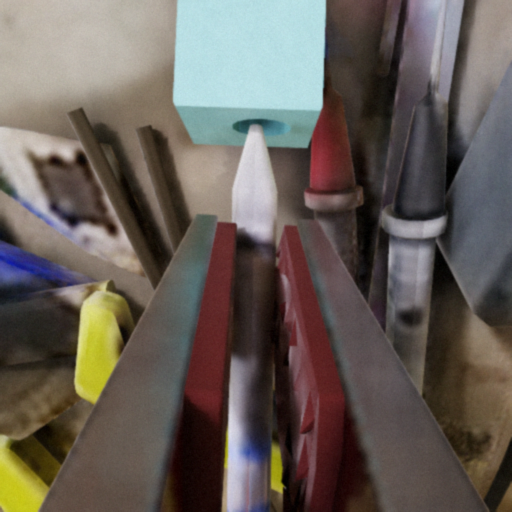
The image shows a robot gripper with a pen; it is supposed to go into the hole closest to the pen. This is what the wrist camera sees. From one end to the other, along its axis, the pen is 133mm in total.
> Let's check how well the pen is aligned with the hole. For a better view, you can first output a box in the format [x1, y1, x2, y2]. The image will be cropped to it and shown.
[140, 50, 370, 280]
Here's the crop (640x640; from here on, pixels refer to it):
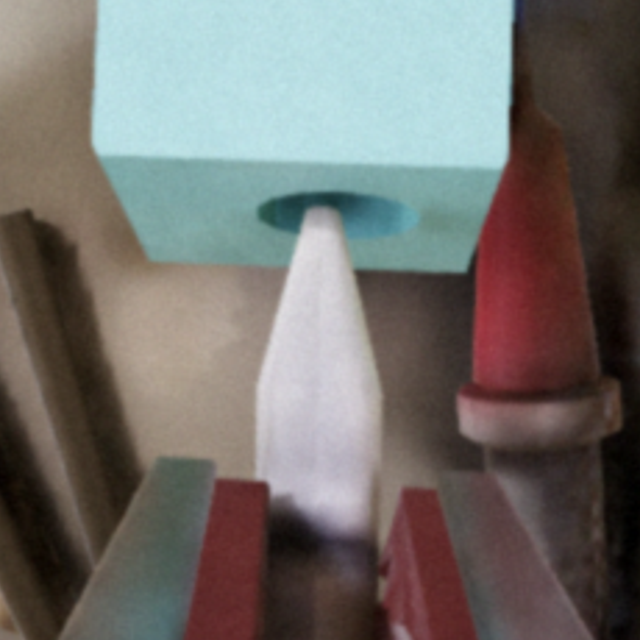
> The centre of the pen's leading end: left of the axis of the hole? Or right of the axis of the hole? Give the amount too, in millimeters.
Left, 1 mm
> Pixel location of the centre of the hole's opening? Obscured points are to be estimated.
[337, 216]
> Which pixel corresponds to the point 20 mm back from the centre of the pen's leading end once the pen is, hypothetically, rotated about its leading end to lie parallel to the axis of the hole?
[309, 552]
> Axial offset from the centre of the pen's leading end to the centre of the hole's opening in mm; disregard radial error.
0 mm
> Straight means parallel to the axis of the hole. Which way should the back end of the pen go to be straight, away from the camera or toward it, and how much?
Toward the camera, 6 degrees.
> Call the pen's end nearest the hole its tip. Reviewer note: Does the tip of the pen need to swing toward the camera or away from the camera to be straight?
The tip needs to swing 6° away from the camera.
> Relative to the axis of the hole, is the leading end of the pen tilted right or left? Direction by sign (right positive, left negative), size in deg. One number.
-1
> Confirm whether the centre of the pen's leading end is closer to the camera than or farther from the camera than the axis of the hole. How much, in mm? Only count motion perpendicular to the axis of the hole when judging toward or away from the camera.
Closer, 3 mm
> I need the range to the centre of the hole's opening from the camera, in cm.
8.5 cm
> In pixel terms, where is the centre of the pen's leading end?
[323, 207]
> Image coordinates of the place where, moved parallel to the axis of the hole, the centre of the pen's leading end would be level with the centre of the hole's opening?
[323, 200]
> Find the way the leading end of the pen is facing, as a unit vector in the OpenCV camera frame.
[0.02, -1.00, -0.06]
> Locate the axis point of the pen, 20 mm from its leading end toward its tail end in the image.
[315, 552]
